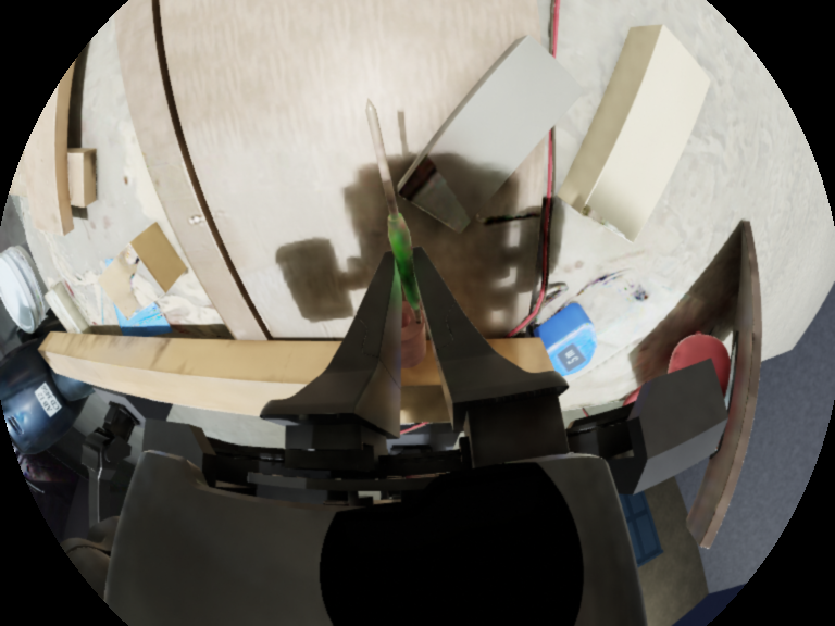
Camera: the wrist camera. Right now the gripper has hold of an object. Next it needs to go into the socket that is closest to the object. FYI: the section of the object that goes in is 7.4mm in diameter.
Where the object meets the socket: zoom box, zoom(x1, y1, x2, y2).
zoom(370, 260, 480, 370)
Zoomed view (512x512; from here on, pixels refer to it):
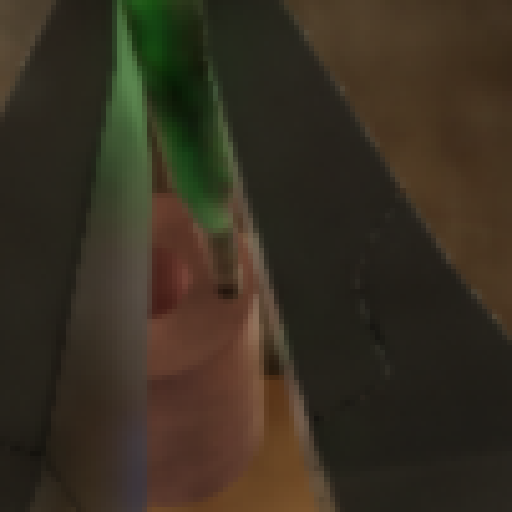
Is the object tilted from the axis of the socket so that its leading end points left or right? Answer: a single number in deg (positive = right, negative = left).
4.4
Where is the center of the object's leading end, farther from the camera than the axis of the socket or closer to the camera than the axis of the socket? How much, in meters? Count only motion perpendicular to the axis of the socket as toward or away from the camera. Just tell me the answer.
closer, 0.0042 m
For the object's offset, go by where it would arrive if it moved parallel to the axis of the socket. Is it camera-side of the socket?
Yes.
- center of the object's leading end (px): (229,289)
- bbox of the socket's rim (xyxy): [103, 245, 188, 319]
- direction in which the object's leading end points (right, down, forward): [0.12, 0.55, 0.83]
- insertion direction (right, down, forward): [0.05, 0.54, 0.84]
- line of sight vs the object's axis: 32.4 deg
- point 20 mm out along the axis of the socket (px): (128,183)
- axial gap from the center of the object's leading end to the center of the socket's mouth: 0.0028 m
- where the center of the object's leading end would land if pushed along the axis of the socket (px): (230,301)
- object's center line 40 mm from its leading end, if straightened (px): (211,61)
